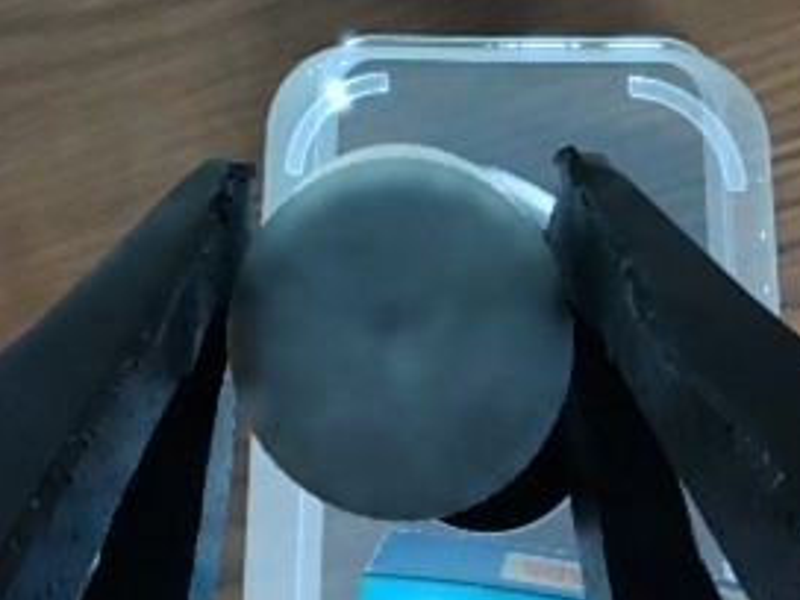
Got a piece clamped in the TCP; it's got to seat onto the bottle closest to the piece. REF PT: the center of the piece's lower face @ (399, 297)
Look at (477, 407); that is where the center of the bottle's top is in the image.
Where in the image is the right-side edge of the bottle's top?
(601, 413)

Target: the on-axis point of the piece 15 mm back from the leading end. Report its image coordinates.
(399, 336)

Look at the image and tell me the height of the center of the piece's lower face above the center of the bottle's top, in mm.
7.0 mm

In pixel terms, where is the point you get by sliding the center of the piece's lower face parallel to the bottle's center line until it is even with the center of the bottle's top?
(408, 285)

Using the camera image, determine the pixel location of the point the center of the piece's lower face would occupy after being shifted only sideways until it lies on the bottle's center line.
(472, 428)

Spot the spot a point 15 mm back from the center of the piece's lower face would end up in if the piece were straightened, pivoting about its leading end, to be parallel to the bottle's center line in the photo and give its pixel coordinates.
(373, 329)

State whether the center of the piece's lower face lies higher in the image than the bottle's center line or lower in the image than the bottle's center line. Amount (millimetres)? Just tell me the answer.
higher, 11.9 mm

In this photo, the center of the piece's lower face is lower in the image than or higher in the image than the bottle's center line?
higher

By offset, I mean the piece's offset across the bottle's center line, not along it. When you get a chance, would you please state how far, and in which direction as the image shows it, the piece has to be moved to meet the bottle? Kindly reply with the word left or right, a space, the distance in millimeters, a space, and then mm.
right 7.1 mm

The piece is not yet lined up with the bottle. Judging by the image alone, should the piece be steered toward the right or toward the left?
Toward the right

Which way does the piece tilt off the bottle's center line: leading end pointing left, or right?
left

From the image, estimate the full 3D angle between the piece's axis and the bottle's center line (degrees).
8 degrees
